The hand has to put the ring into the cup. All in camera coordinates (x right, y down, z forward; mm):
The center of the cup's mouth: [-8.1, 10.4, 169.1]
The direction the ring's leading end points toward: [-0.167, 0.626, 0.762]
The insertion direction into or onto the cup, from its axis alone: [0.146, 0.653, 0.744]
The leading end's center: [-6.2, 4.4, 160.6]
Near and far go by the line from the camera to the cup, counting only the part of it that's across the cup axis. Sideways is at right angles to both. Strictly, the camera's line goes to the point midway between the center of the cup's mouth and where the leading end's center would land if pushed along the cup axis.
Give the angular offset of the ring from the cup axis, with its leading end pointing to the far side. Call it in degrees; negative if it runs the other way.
+6
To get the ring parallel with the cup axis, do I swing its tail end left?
Yes
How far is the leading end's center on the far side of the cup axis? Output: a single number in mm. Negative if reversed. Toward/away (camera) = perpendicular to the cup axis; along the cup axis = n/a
-1.8
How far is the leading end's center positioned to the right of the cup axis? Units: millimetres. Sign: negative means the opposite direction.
+3.0
